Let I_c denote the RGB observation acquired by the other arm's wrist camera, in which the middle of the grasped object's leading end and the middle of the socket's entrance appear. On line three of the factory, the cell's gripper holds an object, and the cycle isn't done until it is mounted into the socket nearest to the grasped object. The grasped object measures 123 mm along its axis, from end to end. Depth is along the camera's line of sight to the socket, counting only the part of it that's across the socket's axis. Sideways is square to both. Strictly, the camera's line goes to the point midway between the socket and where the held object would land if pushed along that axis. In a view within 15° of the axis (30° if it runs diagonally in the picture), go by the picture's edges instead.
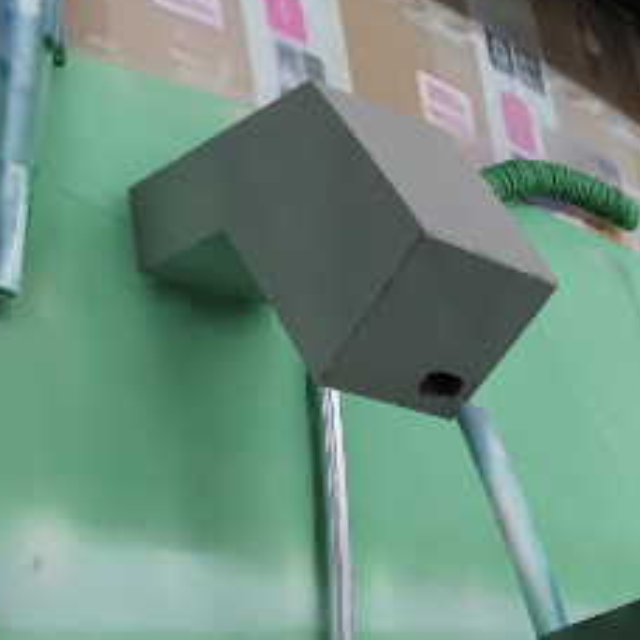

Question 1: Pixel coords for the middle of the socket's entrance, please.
(440, 386)

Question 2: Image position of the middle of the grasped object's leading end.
(470, 411)

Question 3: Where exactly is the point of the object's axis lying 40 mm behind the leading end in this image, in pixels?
(538, 589)

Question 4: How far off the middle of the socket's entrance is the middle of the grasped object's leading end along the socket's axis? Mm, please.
6.2 mm

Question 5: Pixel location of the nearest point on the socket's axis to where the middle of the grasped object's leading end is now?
(455, 411)

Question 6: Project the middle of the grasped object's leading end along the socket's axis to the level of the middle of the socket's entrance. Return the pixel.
(456, 386)

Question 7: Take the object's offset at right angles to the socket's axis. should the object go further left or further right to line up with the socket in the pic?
further left

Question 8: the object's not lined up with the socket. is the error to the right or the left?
to the right

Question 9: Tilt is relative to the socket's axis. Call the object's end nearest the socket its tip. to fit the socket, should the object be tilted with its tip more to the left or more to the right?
left

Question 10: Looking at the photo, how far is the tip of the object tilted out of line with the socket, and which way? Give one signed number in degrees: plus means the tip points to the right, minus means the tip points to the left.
6°
